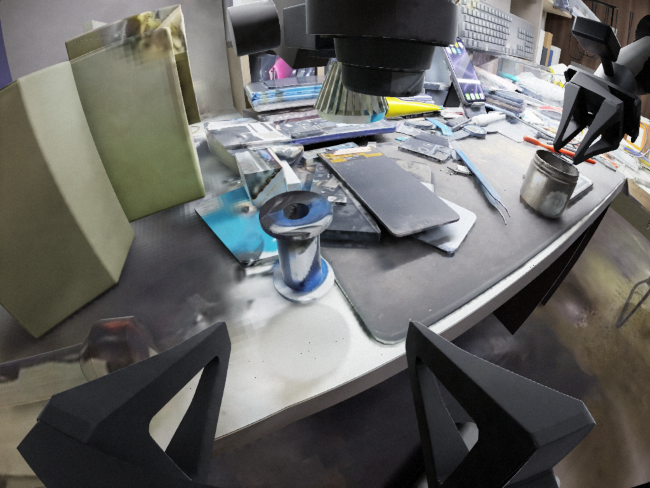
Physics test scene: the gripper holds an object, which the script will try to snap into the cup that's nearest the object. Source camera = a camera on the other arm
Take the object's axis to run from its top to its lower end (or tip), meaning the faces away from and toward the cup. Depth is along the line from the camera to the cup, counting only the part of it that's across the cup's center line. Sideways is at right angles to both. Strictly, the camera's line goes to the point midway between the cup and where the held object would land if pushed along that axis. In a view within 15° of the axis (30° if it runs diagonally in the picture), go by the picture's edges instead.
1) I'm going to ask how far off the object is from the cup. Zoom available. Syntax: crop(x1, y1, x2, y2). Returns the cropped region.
crop(520, 130, 620, 230)
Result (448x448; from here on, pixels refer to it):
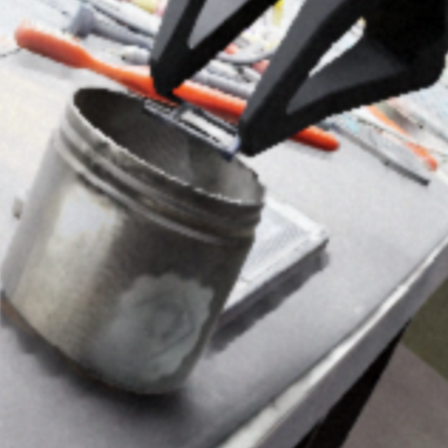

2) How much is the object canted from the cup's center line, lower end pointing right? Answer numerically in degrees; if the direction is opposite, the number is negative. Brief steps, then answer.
Lower end at (195, 127)
10 mm back along its center line: (204, 92)
If it were straight, that would be at (209, 91)
The difference has a component of 3.6 px left
At about 3.94 px/mm, that's 3.6 / 3.94 = 0.9 mm
Its top leans asin(0.9 / 10) = 5° that way, so its lower end points right
Answer: 5

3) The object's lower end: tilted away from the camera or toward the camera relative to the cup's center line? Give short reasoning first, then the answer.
If it were straight, the object would be seen about 75° from end-on
It's seen about 63° from end-on
Its top leans 75 - 63 = 12° toward the camera, so its lower end points away from the camera
Answer: away

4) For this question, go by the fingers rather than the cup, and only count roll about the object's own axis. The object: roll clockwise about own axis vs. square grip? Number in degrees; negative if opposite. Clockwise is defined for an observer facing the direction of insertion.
-13

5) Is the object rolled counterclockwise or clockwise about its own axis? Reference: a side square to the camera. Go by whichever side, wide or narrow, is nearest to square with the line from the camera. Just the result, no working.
clockwise
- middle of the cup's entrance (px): (169, 141)
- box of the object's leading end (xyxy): [141, 94, 249, 163]
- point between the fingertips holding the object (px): (197, 110)
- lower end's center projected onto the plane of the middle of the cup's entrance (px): (189, 145)
